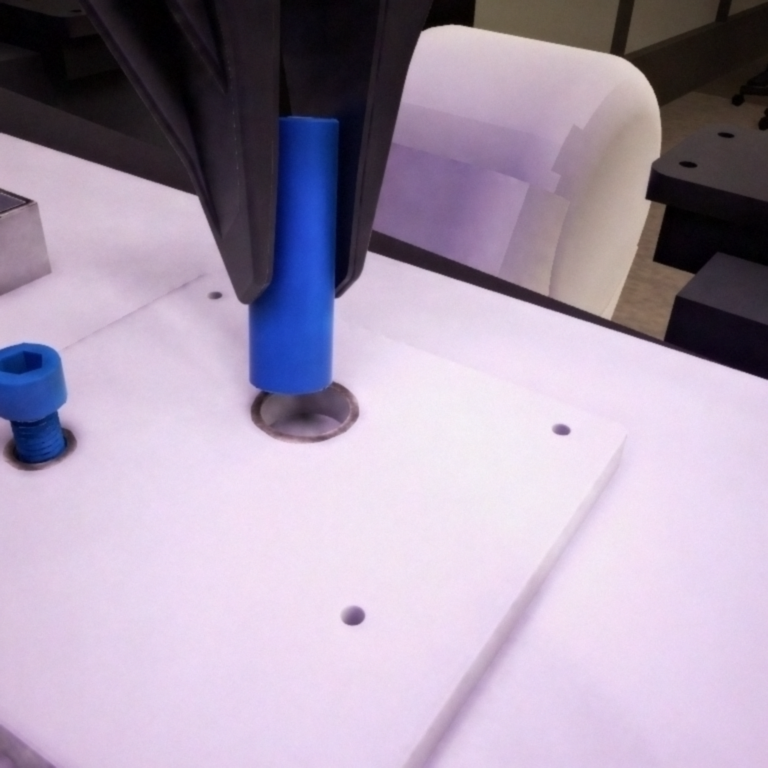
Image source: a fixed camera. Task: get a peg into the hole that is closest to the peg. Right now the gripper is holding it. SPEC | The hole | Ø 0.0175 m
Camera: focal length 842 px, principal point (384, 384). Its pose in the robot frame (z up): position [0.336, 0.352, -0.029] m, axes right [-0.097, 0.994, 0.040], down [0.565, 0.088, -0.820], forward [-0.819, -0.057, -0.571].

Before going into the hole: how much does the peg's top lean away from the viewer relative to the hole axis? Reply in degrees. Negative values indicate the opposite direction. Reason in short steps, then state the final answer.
If it were straight, the peg would be seen about 55° from end-on
It's seen about 72° from end-on
Its top leans 72 - 55 = 17° away from the viewer, so its bottom points toward the viewer
Answer: 17
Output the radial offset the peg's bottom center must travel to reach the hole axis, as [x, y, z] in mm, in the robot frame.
[-0.5, 2.7, 0.0]
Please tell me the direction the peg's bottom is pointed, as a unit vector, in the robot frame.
[0.29, 0.02, -0.96]
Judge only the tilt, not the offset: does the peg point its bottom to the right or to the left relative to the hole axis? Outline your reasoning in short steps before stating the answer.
Bottom at (290, 382)
30 mm back along its center line: (292, 225)
If it were straight, that would be at (287, 239)
The difference has a component of 5.3 px to the right
At about 5.67 px/mm, that's 5.3 / 5.67 = 0.9 mm
Its top leans asin(0.9 / 30) = 2° that way, so its bottom points to the left
Answer: left
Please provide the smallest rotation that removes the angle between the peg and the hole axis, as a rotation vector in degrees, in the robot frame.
[-1, 17, 0]
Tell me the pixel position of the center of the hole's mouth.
(305, 408)
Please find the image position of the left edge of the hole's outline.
(259, 409)
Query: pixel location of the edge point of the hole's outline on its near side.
(306, 436)
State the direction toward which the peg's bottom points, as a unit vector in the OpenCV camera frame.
[-0.04, 0.95, 0.31]
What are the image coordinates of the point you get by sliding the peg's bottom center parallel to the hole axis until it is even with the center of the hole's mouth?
(291, 408)
